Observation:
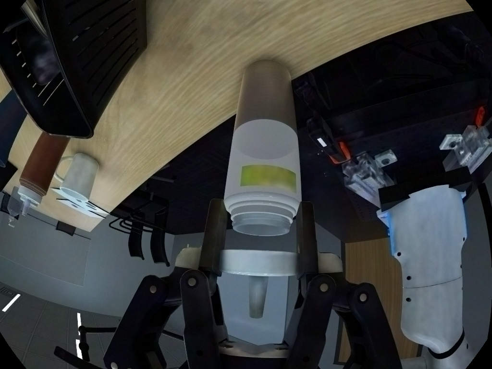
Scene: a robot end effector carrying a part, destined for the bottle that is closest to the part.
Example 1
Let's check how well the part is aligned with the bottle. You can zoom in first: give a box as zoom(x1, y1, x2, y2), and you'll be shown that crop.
zoom(180, 159, 390, 369)
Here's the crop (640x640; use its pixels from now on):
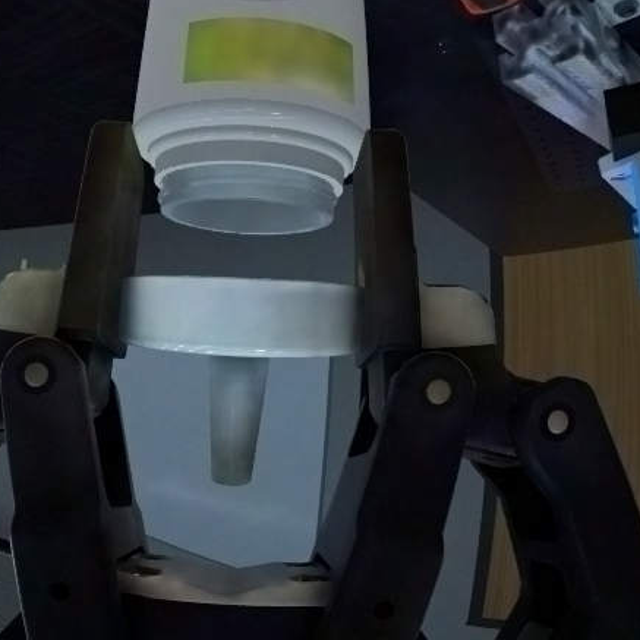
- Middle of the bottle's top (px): (246, 218)
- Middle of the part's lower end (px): (243, 286)
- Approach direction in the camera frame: [0.08, -0.90, 0.43]
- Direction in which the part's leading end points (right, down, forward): [0.06, -0.92, 0.40]
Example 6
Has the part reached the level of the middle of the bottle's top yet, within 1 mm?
No
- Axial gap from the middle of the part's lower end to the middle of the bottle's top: 15 mm
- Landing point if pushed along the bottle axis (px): (248, 200)
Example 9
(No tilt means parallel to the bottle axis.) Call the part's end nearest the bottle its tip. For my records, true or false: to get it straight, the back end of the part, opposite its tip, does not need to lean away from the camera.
True
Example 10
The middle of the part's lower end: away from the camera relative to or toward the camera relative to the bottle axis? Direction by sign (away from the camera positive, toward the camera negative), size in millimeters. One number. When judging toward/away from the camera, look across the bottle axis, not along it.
-15
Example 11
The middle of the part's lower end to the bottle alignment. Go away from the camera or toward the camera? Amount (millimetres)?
Away, 15 mm
